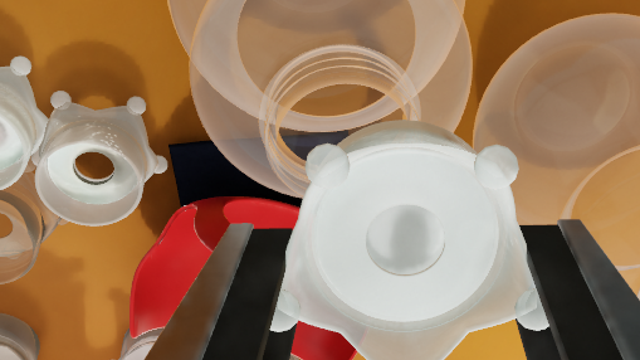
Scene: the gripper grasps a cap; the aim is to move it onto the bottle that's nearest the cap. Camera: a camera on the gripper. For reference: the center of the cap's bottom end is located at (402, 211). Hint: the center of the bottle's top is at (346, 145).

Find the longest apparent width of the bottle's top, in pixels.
154
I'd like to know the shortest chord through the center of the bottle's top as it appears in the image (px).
129
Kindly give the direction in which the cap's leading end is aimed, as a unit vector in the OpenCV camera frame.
[-0.05, -0.35, 0.94]
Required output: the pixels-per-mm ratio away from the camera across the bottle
3.6
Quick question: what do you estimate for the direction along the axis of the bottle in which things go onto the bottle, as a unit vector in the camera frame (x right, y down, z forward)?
[-0.14, -0.56, 0.82]
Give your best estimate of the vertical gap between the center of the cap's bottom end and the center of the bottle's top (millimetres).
35.5
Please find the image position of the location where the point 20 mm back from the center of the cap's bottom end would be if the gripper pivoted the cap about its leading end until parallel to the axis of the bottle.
(416, 273)
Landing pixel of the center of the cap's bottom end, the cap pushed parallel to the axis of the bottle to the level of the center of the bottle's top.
(381, 124)
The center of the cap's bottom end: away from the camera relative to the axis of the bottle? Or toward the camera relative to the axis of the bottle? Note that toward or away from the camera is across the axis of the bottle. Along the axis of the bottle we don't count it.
Toward
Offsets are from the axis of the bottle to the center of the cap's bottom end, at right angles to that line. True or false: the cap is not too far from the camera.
True
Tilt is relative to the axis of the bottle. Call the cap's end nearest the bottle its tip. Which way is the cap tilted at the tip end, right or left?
Right
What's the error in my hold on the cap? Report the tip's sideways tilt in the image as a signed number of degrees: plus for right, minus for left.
3°
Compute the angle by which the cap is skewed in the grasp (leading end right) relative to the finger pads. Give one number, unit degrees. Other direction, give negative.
-2
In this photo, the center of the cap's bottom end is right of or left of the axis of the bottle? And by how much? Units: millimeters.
9.2 mm right
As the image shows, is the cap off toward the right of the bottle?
Yes
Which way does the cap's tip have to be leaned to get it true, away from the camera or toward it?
Toward
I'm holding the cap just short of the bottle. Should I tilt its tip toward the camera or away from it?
Toward the camera.
